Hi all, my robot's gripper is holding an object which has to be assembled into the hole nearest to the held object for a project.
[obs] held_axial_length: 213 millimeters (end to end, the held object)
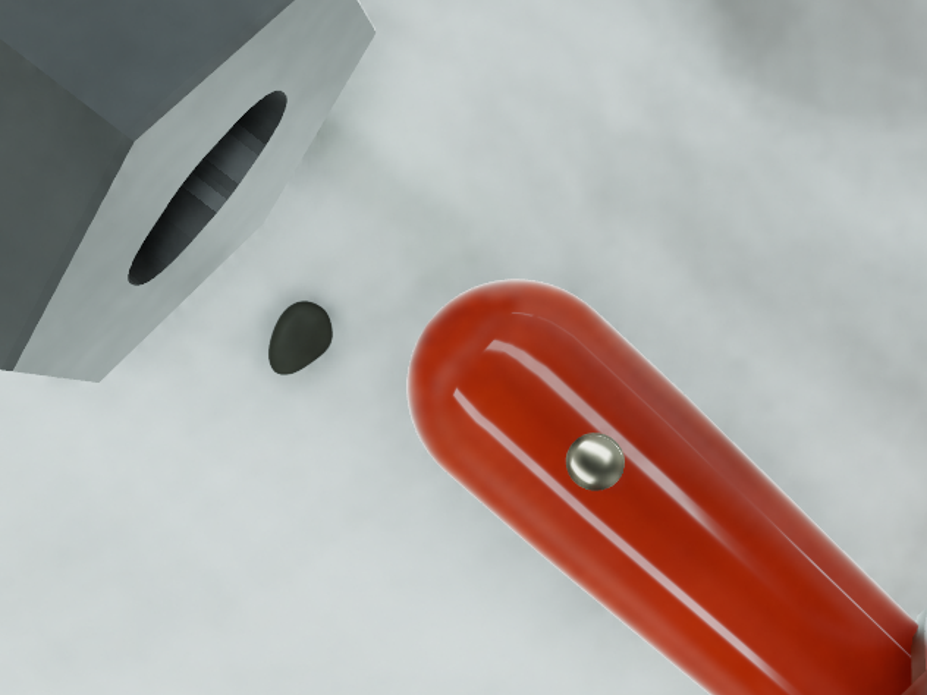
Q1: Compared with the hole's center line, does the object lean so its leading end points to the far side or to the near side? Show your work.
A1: If it were straight, the object would be seen about 83° from end-on
It's seen about 88° from end-on
Its back end leans 88 - 83 = 5° to the far side, so its leading end points to the near side
Answer: near side

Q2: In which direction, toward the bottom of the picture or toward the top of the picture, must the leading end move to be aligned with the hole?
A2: down

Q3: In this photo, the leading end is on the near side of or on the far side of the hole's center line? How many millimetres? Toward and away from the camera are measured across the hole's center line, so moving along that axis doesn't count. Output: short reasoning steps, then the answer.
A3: Leading end at (435, 314), hole at (208, 188)
Gap along the axis ≈ 18.4 mm
Pushed straight in, it lands at (239, 161)
Its miss has a component of 6.8 px to the far side
Scale that way ≈ 3.47 px/mm
Offset = 6.8 / 3.47 = 2.0 mm
Answer: far side, 2.0 mm
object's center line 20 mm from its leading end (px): (625, 485)
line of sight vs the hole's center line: 76 degrees
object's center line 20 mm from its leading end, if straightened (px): (638, 471)
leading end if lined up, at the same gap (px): (408, 343)
